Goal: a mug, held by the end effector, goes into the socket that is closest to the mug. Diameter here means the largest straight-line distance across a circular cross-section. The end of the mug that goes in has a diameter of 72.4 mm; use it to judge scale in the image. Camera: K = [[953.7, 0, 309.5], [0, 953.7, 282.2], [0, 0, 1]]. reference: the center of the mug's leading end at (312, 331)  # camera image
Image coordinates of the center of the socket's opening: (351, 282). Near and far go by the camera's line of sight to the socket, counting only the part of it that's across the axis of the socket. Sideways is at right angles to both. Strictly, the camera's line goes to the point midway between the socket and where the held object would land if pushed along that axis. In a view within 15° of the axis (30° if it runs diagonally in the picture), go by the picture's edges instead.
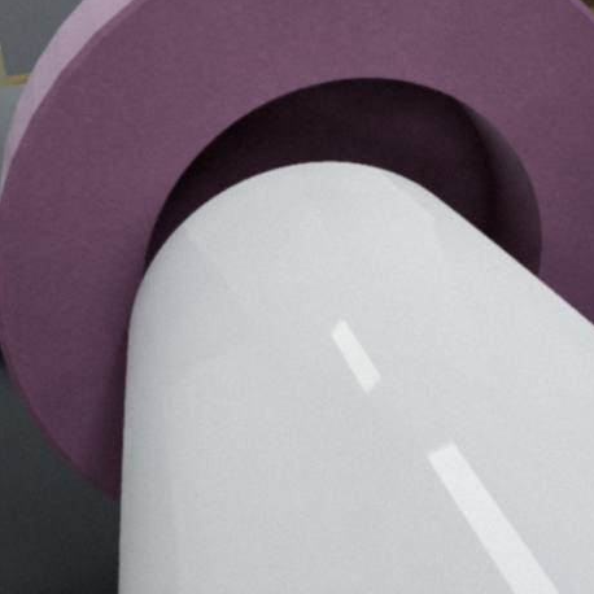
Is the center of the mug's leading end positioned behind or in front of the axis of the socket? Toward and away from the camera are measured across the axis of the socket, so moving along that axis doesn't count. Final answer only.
behind
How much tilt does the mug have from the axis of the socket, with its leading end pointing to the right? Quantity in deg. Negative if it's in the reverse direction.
1
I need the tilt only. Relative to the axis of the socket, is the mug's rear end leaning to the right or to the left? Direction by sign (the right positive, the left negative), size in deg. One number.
-1
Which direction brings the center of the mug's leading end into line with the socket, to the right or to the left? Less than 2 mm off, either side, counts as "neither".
right
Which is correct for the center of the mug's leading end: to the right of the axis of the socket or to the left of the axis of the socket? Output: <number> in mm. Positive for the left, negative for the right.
11
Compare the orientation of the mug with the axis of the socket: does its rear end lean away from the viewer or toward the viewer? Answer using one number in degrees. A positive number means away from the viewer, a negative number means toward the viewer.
0
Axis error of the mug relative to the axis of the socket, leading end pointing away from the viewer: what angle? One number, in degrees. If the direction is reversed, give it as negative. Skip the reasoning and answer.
0
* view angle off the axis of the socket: 31 degrees
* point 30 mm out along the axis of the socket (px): (402, 365)
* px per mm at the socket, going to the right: 5.3
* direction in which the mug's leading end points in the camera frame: [-0.22, -0.45, 0.86]
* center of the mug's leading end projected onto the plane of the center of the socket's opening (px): (310, 327)
